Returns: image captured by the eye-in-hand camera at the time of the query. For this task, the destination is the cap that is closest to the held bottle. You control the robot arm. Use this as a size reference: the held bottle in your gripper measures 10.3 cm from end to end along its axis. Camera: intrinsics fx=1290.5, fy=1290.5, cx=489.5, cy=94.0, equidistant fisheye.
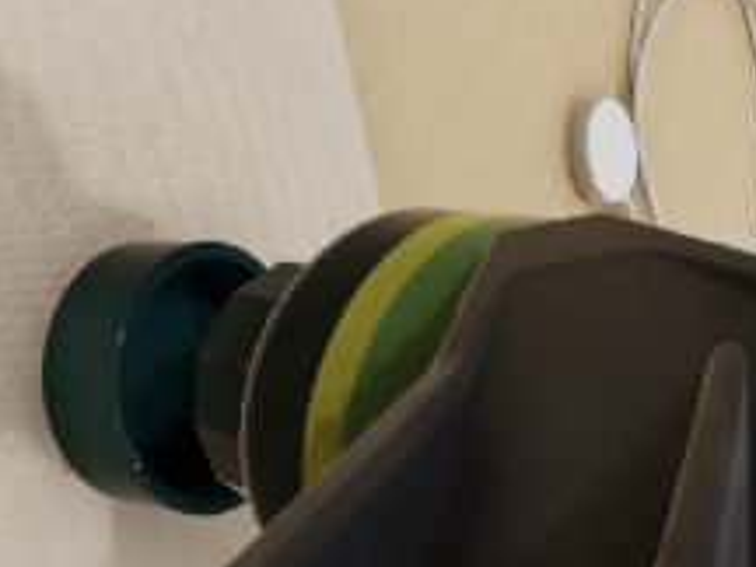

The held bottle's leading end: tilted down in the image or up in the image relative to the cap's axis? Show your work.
Leading end at [294, 384]
10 mm back along its center line: [346, 398]
If it were straight, that would be at [354, 389]
The difference has a component of 9.7 px down in the image
At about 7.92 px/mm, that's 9.7 / 7.92 = 1.2 mm
Its back end leans asin(1.2 / 10) = 7° that way, so its leading end points up in the image
Final answer: up
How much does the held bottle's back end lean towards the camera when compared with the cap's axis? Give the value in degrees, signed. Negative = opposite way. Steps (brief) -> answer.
If it were straight, the held bottle would be seen about 50° from end-on
It's seen about 43° from end-on
Its back end leans 50 - 43 = 7° closer to the camera, so its leading end points farther from the camera
Final answer: 7
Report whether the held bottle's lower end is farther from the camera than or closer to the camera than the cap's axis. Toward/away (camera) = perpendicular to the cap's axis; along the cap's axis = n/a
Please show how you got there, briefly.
Leading end at [294, 384], cap at [216, 379]
Gap along the axis ≈ 16.2 mm
Pushed straight in, it lands at [205, 376]
Its miss has a component of 10.8 px closer to the camera
Scale that way ≈ 4.98 px/mm
Offset = 10.8 / 4.98 = 2.2 mm
Final answer: closer
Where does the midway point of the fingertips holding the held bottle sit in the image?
[617, 417]
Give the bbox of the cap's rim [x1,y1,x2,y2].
[124, 256, 295, 502]
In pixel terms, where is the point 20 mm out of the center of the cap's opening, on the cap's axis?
[326, 389]
